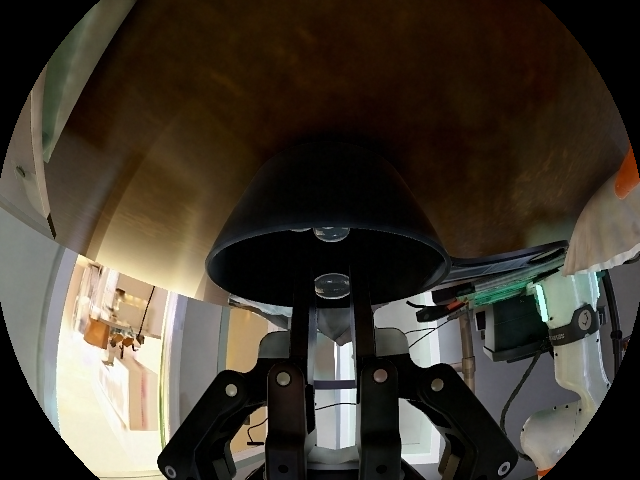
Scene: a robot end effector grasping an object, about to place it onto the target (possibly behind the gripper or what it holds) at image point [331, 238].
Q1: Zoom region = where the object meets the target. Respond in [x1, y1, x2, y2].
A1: [280, 200, 380, 300]
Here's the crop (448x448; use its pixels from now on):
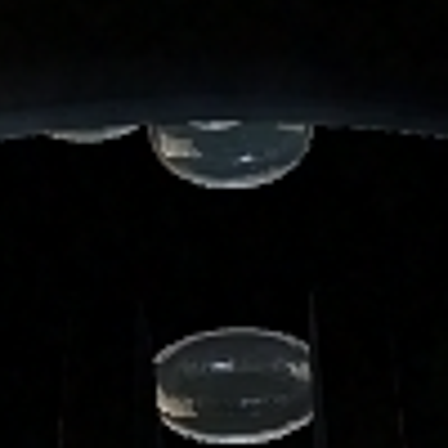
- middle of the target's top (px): (232, 172)
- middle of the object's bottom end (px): (235, 354)
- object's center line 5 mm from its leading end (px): (237, 399)
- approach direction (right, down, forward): [0.00, -0.88, 0.47]
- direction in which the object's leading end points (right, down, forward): [-0.01, -0.86, 0.52]
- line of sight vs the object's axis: 69°
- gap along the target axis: 21.7 mm
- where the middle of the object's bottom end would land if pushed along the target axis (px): (232, 171)
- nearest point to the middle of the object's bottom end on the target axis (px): (236, 354)
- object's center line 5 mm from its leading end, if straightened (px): (236, 399)
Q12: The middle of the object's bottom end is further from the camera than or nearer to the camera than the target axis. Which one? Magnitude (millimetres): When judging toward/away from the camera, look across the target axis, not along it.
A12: 0.2 mm nearer
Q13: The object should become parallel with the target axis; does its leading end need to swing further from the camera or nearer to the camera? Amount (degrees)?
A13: 3° nearer
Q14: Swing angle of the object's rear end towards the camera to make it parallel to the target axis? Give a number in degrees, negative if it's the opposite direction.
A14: -3
